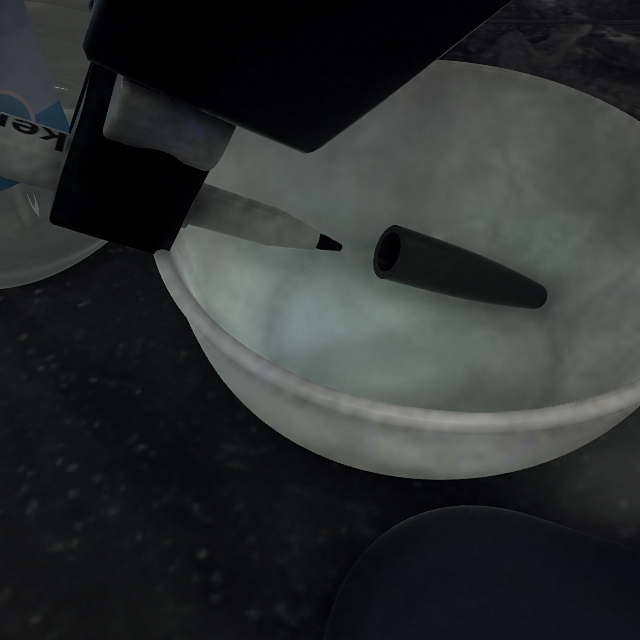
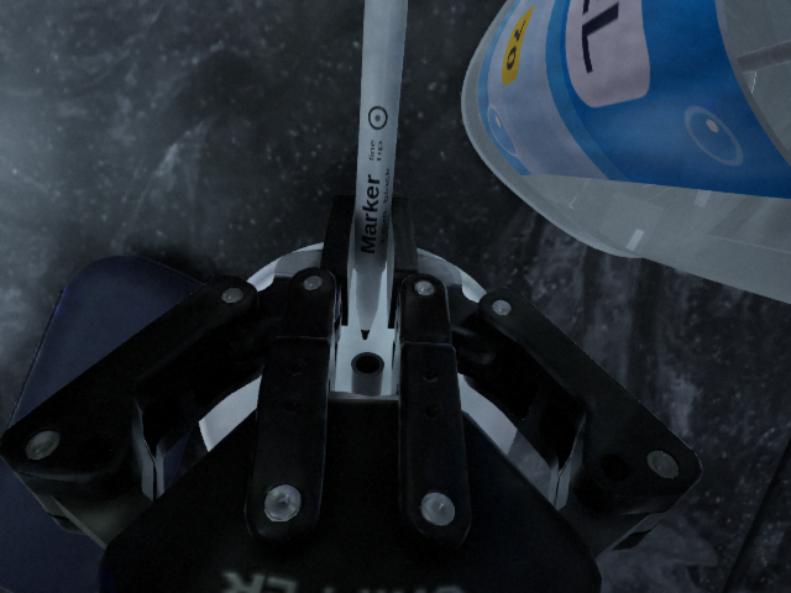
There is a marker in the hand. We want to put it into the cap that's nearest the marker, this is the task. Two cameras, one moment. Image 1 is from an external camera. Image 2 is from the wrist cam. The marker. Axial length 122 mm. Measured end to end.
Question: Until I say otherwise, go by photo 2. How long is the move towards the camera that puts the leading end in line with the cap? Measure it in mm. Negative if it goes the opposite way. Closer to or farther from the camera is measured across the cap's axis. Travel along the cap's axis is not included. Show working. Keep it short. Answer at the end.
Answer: Photo 2: leading end at (364, 339), cap at (367, 364)
Photo 1: leading end at (342, 248), cap at (388, 251)
Let g be the gap along the axis, d the offset away from photo 2's camera, and s the offset to the right in photo 2
s ≈ -1.6 mm
In photo 2 it looks 9.2 mm out along the axis: 0.67 g + 0.75 d = 9.2
In photo 1 it looks 2.2 mm across the axis (down is positive): 0.83 d - 0.56 s = 2.2
Solving: g = 12.0 mm, d = 1.6 mm
=> +1.6

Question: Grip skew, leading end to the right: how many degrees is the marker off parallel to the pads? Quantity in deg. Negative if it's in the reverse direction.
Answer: -1

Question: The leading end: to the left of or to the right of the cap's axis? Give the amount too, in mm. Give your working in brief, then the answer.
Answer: Leading end at (364, 339), cap at (367, 364)
Gap along the axis ≈ 12.0 mm
Pushed straight in, it lands at (363, 361)
Its miss has a component of 4.1 px to the left
Scale that way ≈ 2.58 px/mm
Offset = 4.1 / 2.58 = 1.6 mm
=> 1.6 mm left

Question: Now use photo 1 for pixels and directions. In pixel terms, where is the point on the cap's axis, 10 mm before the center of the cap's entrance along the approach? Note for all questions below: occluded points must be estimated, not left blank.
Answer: (352, 240)

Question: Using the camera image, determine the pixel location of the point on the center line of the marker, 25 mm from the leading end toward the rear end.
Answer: (237, 216)

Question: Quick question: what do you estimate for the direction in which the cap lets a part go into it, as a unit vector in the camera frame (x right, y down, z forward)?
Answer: [0.87, 0.20, 0.44]

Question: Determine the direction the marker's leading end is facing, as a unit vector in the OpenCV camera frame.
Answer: [0.88, 0.21, 0.43]

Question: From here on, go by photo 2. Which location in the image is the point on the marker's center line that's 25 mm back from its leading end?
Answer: (368, 288)

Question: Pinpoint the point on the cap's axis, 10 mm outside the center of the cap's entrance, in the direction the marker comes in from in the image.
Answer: (368, 346)

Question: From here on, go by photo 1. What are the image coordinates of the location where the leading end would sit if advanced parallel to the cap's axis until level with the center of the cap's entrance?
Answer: (386, 261)
